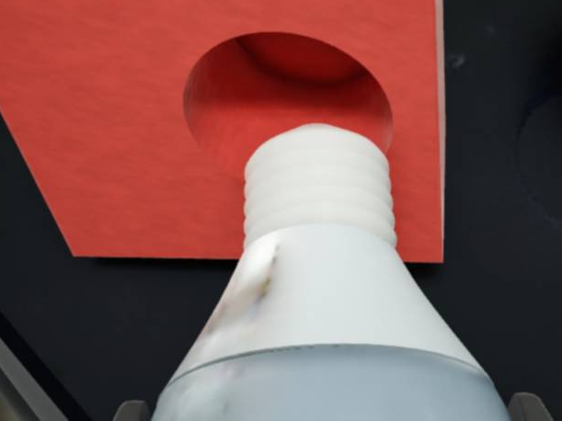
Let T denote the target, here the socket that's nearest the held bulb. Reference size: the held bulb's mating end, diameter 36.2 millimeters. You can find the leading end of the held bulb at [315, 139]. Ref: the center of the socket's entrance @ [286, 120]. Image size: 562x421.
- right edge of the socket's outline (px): [391, 143]
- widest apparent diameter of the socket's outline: 213 px
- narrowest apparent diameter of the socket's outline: 157 px
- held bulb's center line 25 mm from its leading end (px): [320, 260]
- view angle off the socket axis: 42°
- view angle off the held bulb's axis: 55°
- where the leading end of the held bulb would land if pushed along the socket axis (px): [318, 123]
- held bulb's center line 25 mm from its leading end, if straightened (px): [296, 242]
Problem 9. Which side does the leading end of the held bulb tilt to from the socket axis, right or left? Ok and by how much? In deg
left, 11°
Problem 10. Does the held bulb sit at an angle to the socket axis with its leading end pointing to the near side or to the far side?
near side
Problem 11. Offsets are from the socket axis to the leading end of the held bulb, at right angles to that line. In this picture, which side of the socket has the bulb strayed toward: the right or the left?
It has strayed toward the right.
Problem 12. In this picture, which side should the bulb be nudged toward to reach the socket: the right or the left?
It should be nudged toward the left.
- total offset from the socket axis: 6.1 mm
